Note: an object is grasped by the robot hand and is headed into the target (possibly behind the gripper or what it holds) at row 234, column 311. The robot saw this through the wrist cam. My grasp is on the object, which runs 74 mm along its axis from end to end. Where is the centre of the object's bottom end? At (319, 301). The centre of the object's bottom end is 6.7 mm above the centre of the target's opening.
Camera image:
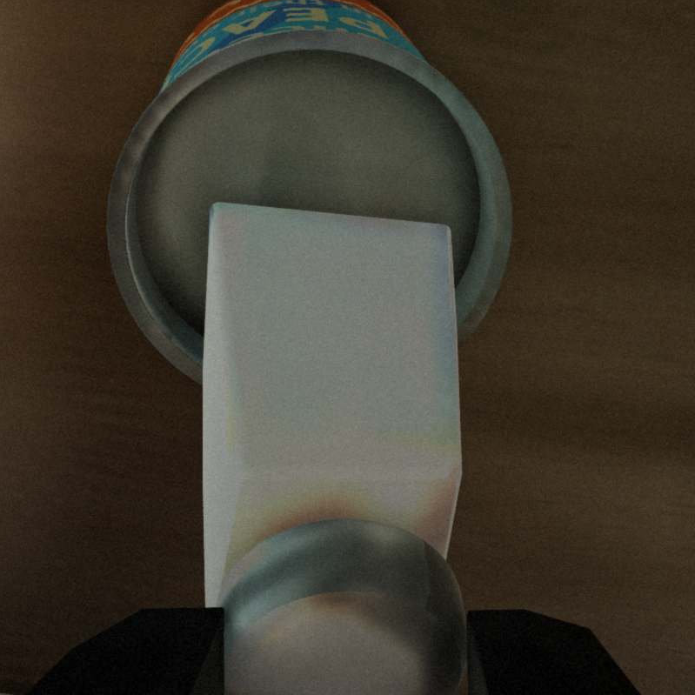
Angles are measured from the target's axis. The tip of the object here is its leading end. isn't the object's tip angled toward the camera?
yes

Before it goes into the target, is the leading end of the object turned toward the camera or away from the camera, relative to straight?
toward

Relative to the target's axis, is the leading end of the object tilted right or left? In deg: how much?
Right, 1 deg

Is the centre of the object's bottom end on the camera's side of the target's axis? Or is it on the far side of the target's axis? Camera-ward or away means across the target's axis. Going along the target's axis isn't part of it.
Far side

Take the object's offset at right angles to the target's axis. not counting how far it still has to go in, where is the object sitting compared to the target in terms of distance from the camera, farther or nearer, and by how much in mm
farther, 9 mm

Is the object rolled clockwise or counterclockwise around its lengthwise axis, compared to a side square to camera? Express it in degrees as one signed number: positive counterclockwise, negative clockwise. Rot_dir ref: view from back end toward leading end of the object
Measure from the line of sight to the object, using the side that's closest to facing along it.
-11
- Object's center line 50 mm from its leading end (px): (335, 520)
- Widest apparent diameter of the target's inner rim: 370 px
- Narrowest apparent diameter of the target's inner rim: 344 px
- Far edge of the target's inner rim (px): (328, 397)
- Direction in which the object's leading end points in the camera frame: [-0.05, -0.48, 0.87]
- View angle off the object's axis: 32 deg
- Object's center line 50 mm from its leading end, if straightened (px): (336, 473)
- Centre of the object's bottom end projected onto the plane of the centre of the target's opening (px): (317, 284)
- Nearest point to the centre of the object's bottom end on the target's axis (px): (313, 249)
